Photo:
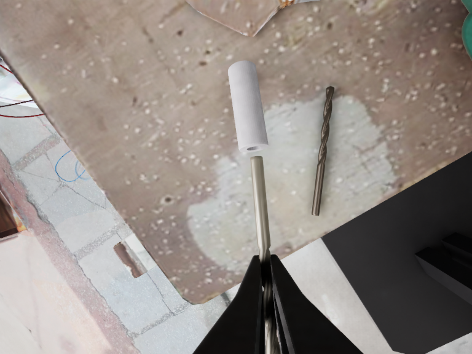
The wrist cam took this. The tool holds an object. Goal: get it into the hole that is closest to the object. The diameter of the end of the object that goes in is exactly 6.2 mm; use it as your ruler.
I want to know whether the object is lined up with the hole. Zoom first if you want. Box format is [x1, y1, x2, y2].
[200, 110, 300, 210]
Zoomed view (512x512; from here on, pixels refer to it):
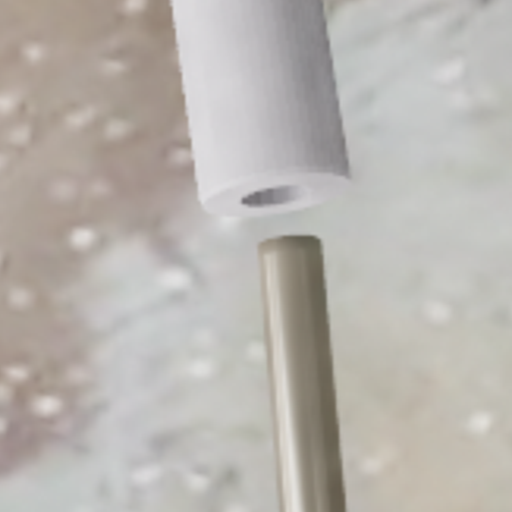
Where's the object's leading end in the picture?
(289, 243)
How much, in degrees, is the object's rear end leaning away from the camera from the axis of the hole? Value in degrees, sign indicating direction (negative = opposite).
-2.5
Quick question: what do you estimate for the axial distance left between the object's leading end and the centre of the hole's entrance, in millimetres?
6
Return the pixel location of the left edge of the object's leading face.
(256, 246)
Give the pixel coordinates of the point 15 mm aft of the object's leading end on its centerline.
(303, 399)
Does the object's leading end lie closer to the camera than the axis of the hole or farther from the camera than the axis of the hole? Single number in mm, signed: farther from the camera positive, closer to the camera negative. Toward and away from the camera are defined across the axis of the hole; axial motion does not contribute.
-4
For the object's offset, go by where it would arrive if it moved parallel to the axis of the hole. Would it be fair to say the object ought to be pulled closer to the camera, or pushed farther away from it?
pushed
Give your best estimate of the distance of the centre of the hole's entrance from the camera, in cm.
11.2 cm
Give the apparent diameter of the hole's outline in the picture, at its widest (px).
73
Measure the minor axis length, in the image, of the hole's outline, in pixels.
18
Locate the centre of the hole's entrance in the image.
(276, 196)
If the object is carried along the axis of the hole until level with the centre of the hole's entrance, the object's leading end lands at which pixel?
(280, 184)
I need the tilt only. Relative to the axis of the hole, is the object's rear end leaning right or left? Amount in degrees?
3.4° left
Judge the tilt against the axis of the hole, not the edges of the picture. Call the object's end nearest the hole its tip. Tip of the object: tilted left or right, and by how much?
Right by 3.4°
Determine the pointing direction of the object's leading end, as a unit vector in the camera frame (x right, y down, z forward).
[-0.07, -0.98, 0.17]
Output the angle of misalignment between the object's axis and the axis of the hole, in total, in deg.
4.2
